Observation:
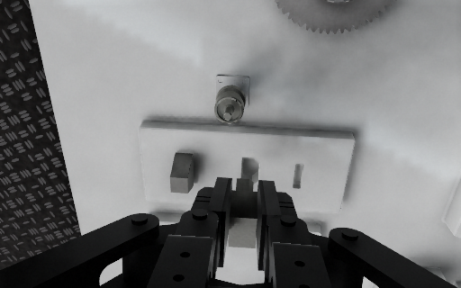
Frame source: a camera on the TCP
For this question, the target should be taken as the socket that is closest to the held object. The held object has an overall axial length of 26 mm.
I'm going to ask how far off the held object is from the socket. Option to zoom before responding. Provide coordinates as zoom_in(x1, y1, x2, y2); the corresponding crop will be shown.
zoom_in(180, 90, 320, 230)
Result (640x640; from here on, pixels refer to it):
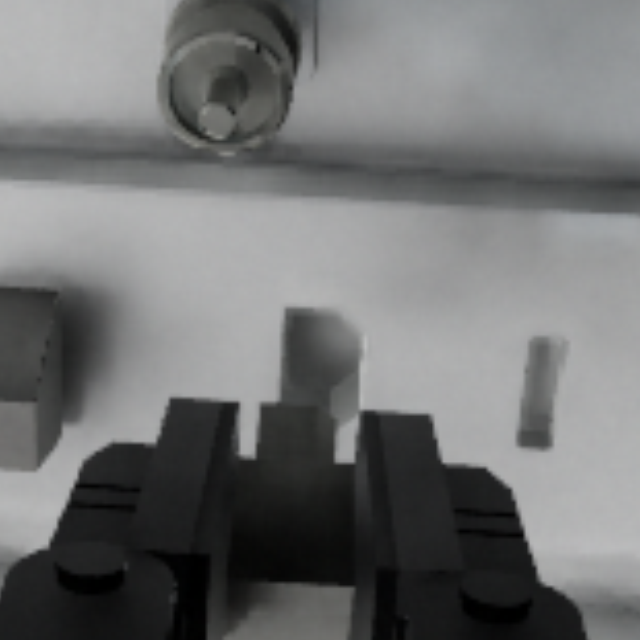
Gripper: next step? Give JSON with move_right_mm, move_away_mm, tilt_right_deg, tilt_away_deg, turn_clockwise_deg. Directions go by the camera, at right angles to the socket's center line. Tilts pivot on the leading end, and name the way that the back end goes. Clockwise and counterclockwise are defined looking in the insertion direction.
{"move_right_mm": 2.4, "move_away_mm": 5.3, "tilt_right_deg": 0, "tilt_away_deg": -11, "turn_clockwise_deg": 0}
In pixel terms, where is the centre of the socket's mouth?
(321, 374)
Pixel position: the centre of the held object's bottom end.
(296, 459)
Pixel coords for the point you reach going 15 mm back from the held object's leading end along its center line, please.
(290, 566)
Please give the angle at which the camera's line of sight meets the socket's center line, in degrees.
32.7
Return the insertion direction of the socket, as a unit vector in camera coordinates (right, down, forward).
[0.07, -0.47, 0.88]
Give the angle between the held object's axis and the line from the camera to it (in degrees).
46.3
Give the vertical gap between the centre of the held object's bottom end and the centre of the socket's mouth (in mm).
25.4
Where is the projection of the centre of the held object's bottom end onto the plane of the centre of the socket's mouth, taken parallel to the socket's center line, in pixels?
(304, 337)
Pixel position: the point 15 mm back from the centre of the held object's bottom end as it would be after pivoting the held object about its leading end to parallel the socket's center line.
(290, 546)
